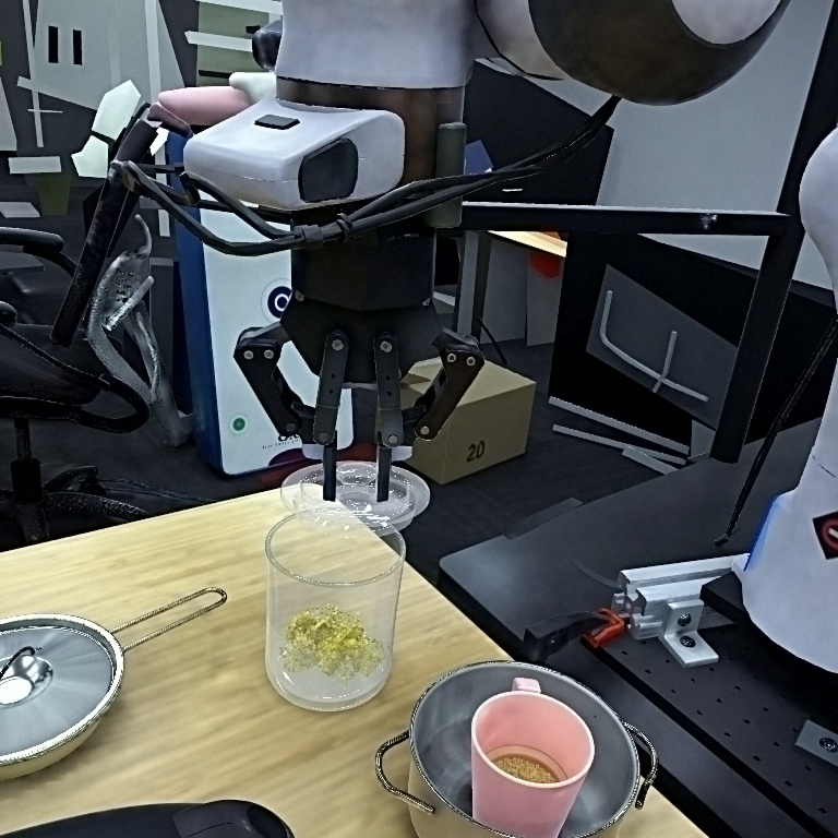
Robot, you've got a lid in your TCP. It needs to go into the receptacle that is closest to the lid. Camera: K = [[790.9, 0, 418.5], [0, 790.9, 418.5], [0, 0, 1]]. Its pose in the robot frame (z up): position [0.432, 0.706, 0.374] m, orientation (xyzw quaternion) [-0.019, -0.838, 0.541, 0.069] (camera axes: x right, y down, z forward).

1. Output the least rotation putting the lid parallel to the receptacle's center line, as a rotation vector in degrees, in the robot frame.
[-8, -1, 0]

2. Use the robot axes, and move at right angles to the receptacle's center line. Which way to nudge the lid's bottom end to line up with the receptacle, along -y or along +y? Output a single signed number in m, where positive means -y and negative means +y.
0.003

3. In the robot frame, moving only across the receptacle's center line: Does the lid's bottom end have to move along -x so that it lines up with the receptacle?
No

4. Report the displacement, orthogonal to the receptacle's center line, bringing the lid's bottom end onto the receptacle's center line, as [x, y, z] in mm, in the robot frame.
[9.9, -3.5, 0.0]

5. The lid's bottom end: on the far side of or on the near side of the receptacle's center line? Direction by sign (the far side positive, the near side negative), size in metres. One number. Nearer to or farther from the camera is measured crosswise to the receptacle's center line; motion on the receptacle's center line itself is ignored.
-0.003

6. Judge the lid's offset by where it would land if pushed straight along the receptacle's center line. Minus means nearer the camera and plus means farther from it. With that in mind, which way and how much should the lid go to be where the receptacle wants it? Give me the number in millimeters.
+3 mm

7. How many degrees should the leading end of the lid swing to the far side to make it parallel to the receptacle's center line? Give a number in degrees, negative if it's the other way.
8

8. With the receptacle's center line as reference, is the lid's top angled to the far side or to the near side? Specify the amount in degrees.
Far side, 8 deg

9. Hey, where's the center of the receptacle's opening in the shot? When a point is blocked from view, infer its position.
(336, 543)

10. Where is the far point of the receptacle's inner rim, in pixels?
(339, 509)

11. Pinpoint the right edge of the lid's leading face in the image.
(413, 515)

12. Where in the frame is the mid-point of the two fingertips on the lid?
(355, 492)

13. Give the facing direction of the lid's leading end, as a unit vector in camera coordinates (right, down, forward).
[-0.06, 0.96, 0.28]

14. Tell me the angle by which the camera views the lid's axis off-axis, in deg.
67 deg

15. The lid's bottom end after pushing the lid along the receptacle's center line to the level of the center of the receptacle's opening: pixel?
(352, 546)
